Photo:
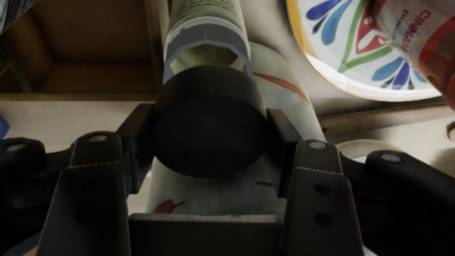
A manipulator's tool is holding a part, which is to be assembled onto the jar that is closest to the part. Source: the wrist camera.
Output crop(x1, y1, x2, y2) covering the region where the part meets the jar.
crop(120, 0, 290, 170)
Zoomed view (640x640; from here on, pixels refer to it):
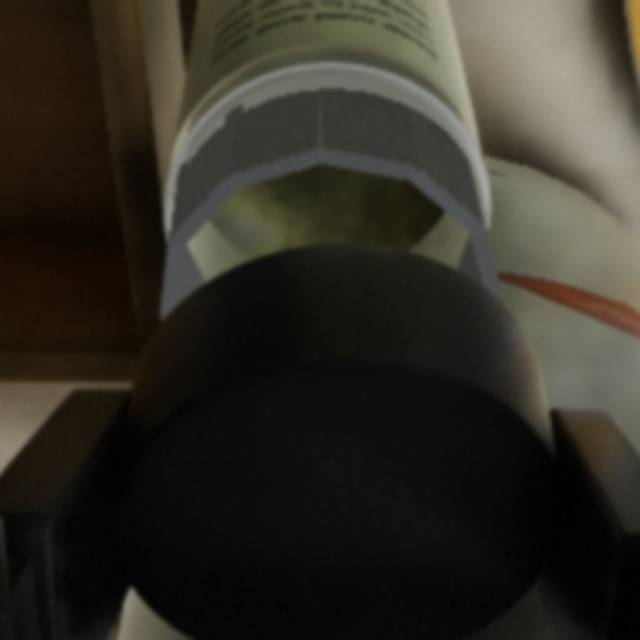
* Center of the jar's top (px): (333, 308)
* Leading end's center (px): (338, 420)
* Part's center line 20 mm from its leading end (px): (341, 542)
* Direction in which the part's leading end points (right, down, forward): [-0.06, -0.70, 0.71]
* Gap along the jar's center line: 16.9 mm
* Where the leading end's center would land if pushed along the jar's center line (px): (336, 335)
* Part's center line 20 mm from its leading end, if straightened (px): (342, 543)
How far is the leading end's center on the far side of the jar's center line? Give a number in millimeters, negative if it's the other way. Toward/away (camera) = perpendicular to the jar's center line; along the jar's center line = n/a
4.3
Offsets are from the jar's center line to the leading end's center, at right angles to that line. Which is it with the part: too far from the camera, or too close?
Too far from the camera, 4.3 mm.
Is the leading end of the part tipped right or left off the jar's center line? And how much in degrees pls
0 degrees
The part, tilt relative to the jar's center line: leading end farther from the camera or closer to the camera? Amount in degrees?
0 degrees
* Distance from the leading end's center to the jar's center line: 4.3 mm
